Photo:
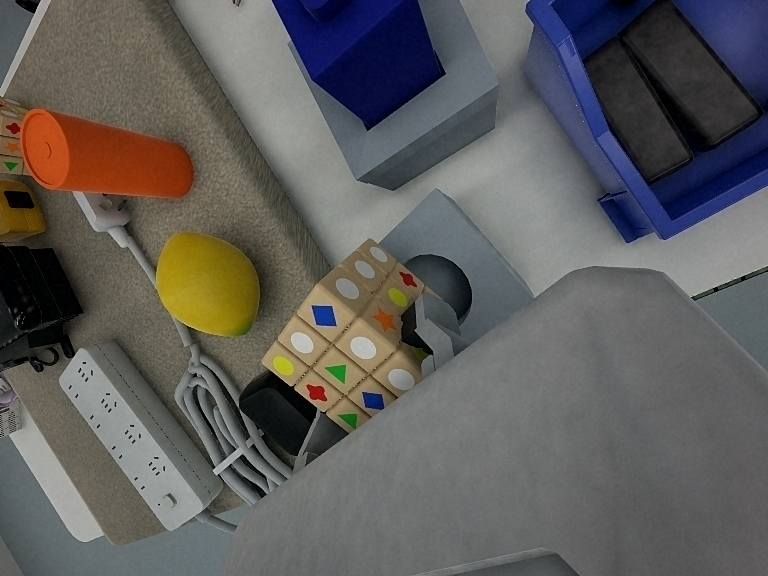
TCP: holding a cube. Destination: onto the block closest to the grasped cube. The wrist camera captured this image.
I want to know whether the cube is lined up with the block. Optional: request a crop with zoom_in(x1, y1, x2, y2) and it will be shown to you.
zoom_in(230, 70, 660, 500)
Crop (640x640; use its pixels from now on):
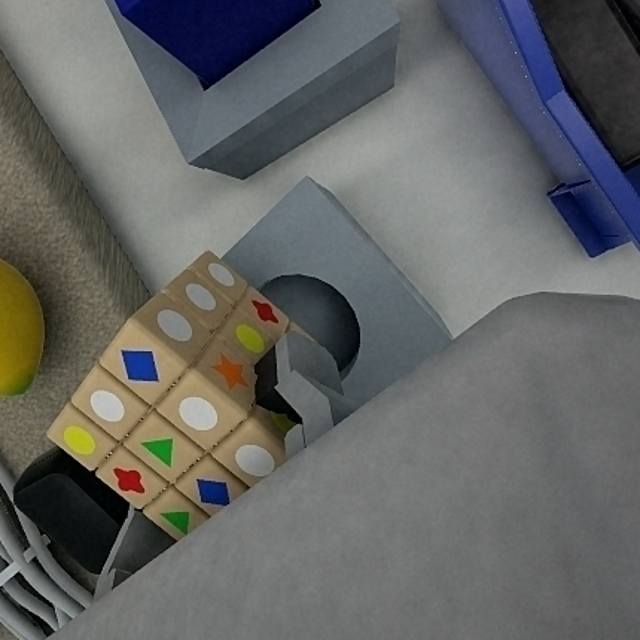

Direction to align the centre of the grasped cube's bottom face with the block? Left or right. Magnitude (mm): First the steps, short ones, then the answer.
Leading end at x=224, y=349, block at x=295, y=337
Gap along the axis ≈ 25.2 mm
Pushed straight on, it lands at x=243, y=334
Its miss has a component of 51.4 px left
Scale that way ≈ 2.3 px/mm
Offset = 51.4 / 2.3 = 22.3 mm
Answer: 22.3 mm right

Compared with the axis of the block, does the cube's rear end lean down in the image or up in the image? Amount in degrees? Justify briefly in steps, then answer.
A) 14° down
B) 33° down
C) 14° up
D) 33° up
Leading end at x=224, y=349
50 mm back along its center line: x=171, y=433
If it were straight, that would be at x=167, y=394
The difference has a component of 41.0 px down in the image
At about 3.29 px/mm, that's 41.0 / 3.29 = 12.5 mm
Its rear end leans asin(12.5 / 50) = 14° that way, so its leading end points up in the image
Answer: A

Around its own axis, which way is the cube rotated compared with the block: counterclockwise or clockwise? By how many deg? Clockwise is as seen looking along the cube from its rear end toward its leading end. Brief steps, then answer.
Across its leading end, its midline runs from x=167, y=301 to x=281, y=396
Matched to the block, that would run from x=171, y=296 to x=276, y=400
So it's rolled about 6° counterclockwise
Answer: 6° counterclockwise

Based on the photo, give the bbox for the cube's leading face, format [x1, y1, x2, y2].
[132, 247, 332, 433]

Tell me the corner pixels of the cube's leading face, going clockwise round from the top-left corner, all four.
x=209, y=247, x=332, y=352, x=238, y=433, x=132, y=346

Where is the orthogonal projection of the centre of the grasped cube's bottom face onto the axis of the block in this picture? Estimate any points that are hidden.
x=282, y=353
